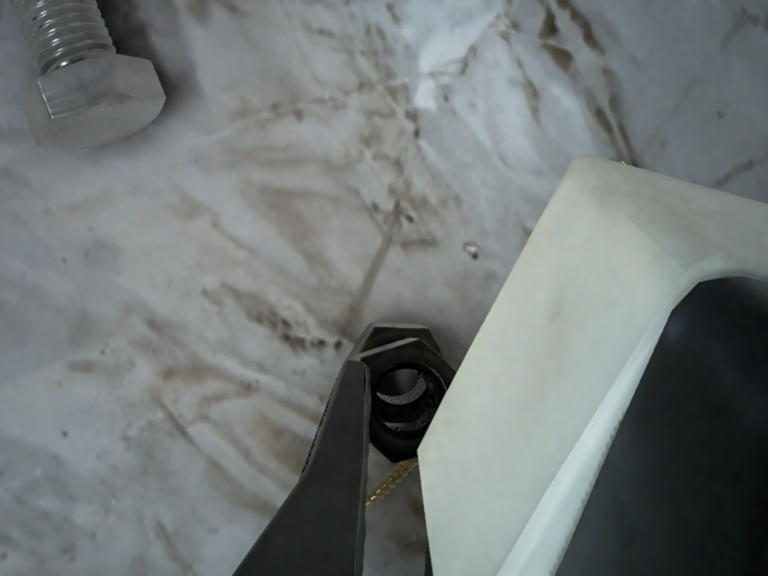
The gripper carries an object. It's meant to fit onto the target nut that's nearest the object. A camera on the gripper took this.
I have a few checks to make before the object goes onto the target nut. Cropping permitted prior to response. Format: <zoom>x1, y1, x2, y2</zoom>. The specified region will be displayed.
<zoom>300, 250, 530, 480</zoom>
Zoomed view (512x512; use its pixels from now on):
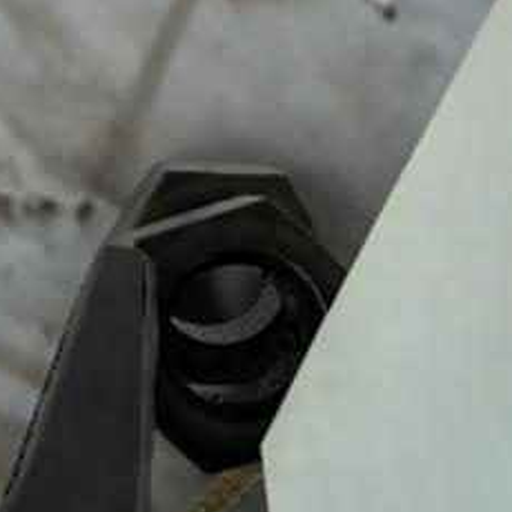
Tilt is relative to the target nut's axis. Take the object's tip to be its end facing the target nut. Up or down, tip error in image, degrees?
Down 4.5°
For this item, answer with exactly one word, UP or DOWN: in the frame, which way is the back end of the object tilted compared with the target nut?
UP
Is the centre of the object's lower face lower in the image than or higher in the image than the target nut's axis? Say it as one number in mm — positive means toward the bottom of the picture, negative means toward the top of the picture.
2.3
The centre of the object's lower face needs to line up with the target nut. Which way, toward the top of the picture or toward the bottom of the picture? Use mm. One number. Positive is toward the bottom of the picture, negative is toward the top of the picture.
-2.3
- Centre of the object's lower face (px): [217, 324]
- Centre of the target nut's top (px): [222, 280]
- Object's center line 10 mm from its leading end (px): [236, 335]
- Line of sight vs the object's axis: 11.1°
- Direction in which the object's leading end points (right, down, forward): [-0.15, 0.04, 0.99]
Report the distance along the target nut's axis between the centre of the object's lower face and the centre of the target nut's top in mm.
Unclear when looking along the axis: probably 1 to 19 mm. A look from the side would help.
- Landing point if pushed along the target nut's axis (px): [201, 304]
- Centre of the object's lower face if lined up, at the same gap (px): [239, 298]
